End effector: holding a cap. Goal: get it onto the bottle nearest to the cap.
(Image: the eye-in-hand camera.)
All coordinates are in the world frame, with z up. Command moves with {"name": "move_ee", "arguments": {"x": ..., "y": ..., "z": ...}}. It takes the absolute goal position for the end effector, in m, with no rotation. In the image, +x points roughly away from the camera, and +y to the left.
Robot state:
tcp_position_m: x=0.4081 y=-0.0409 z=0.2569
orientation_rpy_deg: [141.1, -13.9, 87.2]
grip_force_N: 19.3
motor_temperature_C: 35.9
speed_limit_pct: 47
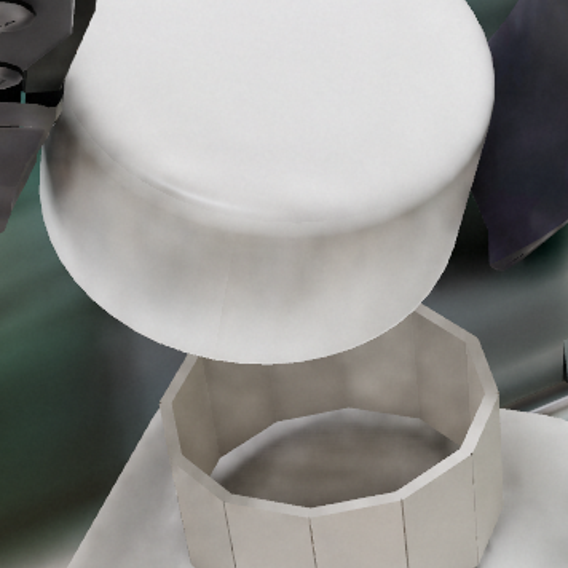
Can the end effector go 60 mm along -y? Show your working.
Now at x=0.4081 y=-0.0409 z=0.2569
Move by x=0.0000 y=-0.0600 z=0.0000
x: 0.4081 + 0.0000 = 0.4081
y: -0.0409 - 0.0600 = -0.1009
z: 0.2569 + 0.0000 = 0.2569
Answer: {"name": "move_ee", "arguments": {"x": 0.4081, "y": -0.1009, "z": 0.2569}}
